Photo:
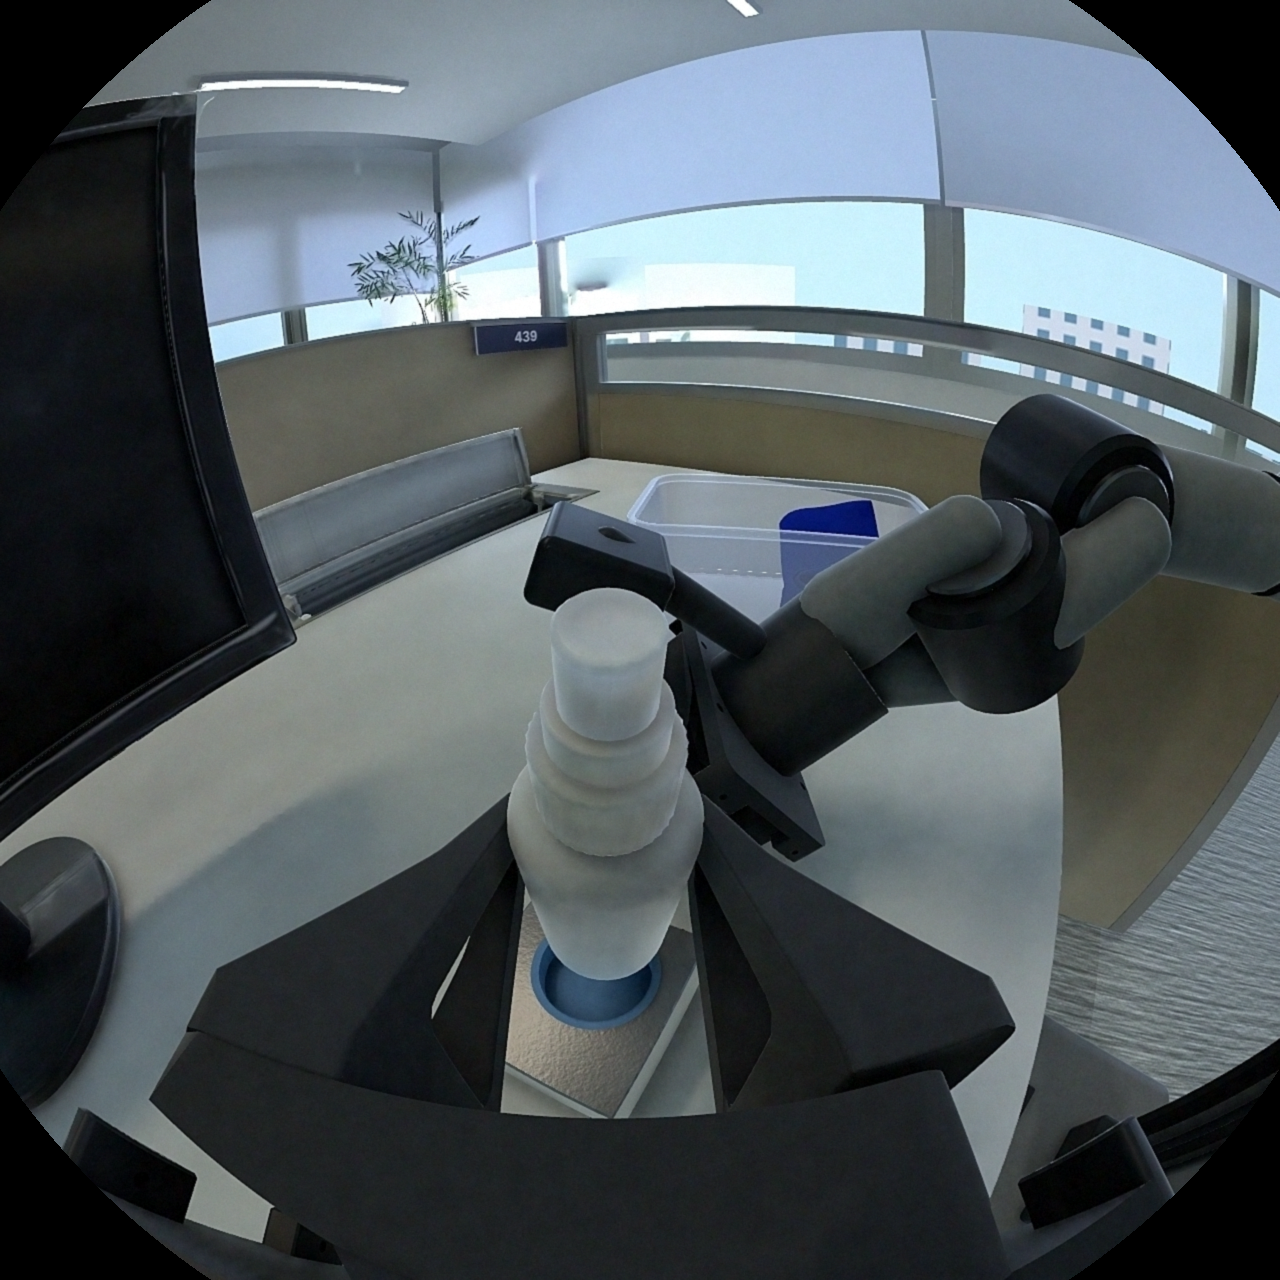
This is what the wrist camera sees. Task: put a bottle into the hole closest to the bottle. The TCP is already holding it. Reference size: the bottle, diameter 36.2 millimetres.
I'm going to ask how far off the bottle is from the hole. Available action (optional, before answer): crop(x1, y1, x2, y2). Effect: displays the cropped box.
crop(230, 500, 920, 1190)
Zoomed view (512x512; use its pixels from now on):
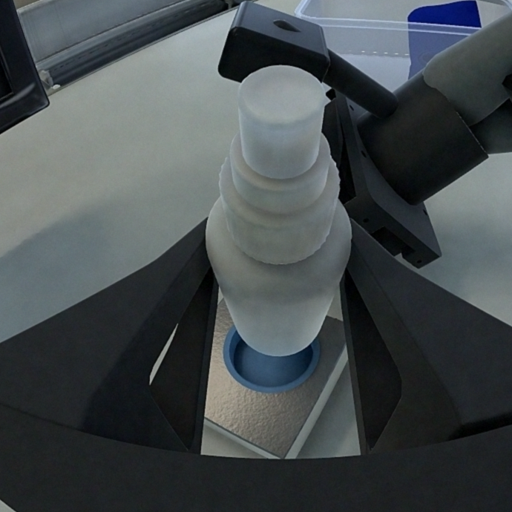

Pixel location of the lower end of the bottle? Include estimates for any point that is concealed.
(278, 315)

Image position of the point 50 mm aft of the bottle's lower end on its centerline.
(278, 272)

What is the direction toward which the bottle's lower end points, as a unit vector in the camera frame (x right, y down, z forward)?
[-0.06, 0.72, 0.69]

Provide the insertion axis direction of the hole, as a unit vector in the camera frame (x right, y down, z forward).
[0.04, 0.85, 0.52]

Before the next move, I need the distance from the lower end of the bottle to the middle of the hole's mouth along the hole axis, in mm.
26.5 mm

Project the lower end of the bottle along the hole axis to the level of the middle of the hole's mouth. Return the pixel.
(283, 341)

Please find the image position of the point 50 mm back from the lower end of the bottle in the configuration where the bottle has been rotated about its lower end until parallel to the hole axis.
(264, 241)

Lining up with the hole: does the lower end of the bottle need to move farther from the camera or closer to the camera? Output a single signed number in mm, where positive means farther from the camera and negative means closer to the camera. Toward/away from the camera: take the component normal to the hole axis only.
-2.9

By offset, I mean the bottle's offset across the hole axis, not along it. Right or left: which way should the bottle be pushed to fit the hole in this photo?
It should be pushed to the left.

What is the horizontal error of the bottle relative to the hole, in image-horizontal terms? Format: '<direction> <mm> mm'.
right 6.3 mm

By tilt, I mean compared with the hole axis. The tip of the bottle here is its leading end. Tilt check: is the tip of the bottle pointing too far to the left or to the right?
left

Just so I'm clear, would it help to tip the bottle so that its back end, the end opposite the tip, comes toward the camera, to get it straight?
No

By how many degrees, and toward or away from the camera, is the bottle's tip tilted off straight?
14 degrees, away from the camera.
